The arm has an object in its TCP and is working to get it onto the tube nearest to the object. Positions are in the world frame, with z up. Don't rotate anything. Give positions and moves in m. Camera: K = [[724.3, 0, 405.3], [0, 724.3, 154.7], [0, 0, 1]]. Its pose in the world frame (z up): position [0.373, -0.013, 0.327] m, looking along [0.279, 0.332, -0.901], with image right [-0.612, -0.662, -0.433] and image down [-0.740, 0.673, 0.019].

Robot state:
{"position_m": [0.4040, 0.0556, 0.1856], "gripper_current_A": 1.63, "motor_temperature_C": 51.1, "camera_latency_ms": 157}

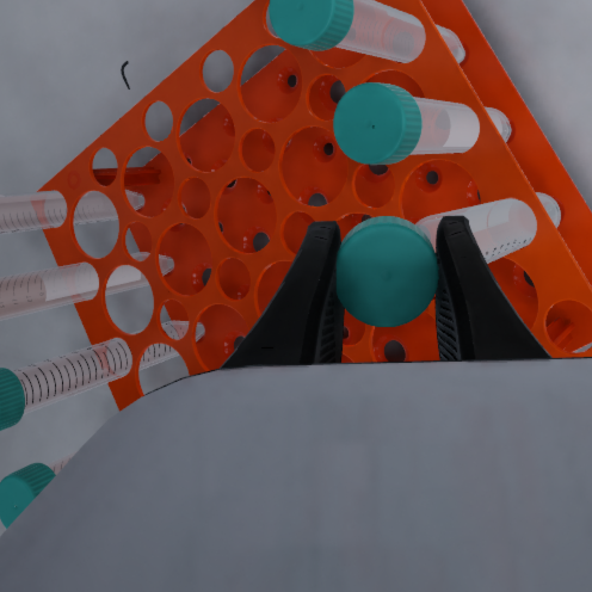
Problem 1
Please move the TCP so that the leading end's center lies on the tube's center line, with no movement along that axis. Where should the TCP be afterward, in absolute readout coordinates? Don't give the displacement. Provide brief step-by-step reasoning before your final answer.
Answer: Now at [0.4040, 0.0556, 0.1856]
Move by [-0.0001, -0.0001, 0.0000]
x: 0.4040 - 0.0001 = 0.4039
y: 0.0556 - 0.0001 = 0.0555
z: 0.1856 + 0.0000 = 0.1856
Answer: [0.4039, 0.0555, 0.1856]
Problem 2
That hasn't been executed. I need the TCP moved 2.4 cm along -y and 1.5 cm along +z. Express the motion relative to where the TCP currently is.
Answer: [0.0000, -0.0240, 0.0150]
